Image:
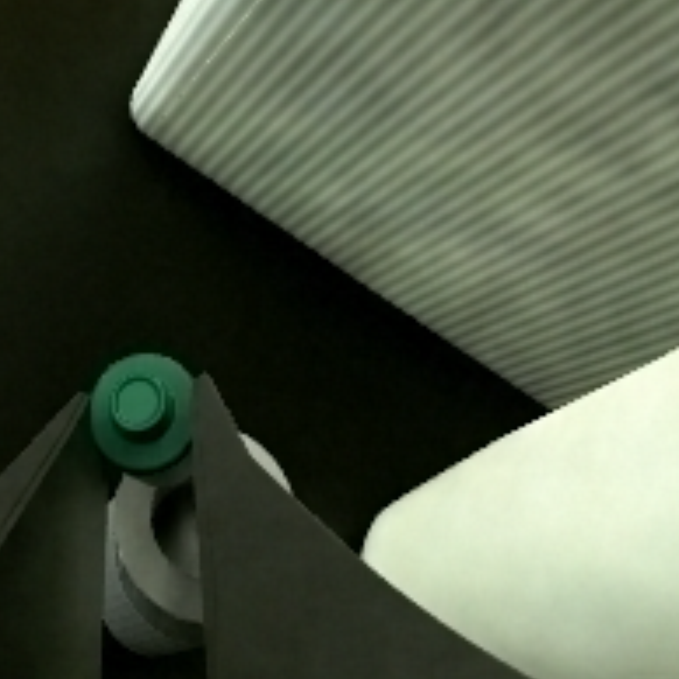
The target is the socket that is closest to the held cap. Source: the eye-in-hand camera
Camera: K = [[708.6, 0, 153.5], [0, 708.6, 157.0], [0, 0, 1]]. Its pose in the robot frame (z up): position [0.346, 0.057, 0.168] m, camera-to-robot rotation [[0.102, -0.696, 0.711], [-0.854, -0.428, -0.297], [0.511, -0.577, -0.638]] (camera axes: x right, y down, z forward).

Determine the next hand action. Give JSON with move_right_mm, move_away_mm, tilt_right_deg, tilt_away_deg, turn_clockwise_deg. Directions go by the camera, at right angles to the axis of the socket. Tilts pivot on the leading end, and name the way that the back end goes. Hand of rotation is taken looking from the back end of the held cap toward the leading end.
{"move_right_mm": 10.8, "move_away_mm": -8.5, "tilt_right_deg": 9, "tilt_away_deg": 9, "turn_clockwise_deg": 0}
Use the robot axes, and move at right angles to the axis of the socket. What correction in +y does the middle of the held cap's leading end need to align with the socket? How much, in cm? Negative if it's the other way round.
-0.9
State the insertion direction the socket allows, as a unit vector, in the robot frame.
[0.08, -0.48, -0.87]
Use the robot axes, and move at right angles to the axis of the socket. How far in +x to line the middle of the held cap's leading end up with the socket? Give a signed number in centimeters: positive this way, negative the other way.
-1.0
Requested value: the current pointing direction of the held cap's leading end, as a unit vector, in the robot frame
[0.22, -0.61, -0.76]
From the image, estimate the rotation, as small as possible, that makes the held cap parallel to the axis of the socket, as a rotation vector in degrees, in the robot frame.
[10, 7, -3]
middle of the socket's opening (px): (206, 514)
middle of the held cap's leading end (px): (162, 440)
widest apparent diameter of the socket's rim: 123 px
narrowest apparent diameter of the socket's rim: 110 px
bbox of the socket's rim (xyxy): [150, 457, 261, 578]
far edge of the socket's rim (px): (214, 458)
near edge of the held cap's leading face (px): (154, 487)
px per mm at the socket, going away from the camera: 5.5
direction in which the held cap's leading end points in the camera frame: [0.16, 0.55, 0.82]
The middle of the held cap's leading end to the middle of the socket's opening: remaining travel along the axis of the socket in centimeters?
Can't tell exactly when looking along the axis: about 0.6 to 2.2 cm. A look from the side would help.
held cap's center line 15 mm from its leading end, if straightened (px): (165, 410)
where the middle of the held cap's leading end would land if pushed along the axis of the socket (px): (161, 457)
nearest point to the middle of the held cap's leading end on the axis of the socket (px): (210, 499)
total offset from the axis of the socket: 1.4 cm
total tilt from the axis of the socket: 12 degrees
